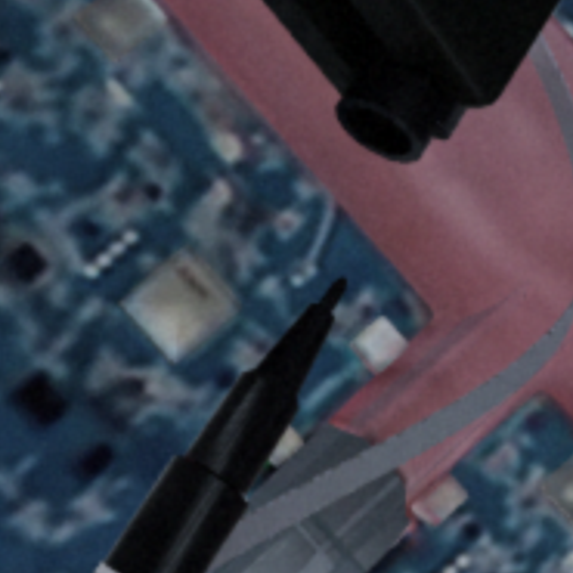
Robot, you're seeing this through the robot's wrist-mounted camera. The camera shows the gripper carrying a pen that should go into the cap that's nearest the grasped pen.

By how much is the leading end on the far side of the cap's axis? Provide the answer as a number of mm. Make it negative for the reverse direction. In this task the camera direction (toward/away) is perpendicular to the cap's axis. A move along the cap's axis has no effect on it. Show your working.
Leading end at [344, 278], cap at [378, 130]
Gap along the axis ≈ 15.6 mm
Pushed straight in, it lands at [417, 165]
Its miss has a component of 7.6 px away from the camera
Scale that way ≈ 4.0 px/mm
Offset = 7.6 / 4.0 = 1.9 mm
Answer: 1.9
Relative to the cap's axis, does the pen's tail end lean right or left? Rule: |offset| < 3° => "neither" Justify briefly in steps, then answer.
Leading end at [344, 278]
30 mm back along its center line: [193, 507]
If it were straight, that would be at [196, 509]
The difference has a component of 3.0 px left
At about 9.5 px/mm, that's 3.0 / 9.5 = 0.3 mm
Its tail end leans asin(0.3 / 30) = 1° that way, so its leading end points right
Answer: neither
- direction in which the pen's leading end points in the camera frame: [0.55, -0.82, 0.14]
